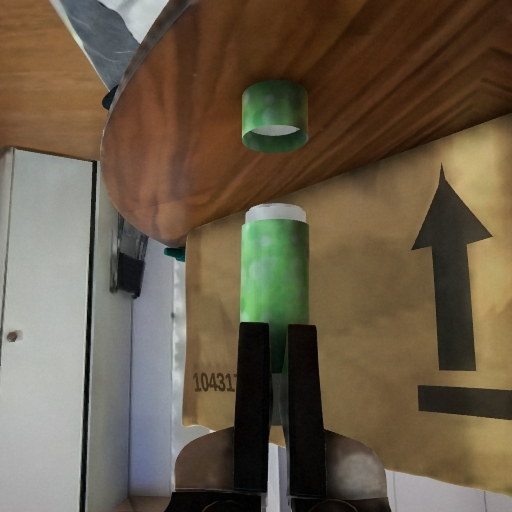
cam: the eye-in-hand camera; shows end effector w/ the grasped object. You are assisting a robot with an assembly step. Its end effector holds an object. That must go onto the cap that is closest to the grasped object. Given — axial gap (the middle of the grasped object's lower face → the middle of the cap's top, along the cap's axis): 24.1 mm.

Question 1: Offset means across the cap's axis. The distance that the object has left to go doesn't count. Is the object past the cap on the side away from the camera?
Yes
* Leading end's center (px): (275, 210)
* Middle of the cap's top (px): (275, 123)
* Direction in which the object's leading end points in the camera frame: [0.01, -0.98, 0.17]
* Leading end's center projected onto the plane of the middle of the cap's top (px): (274, 126)
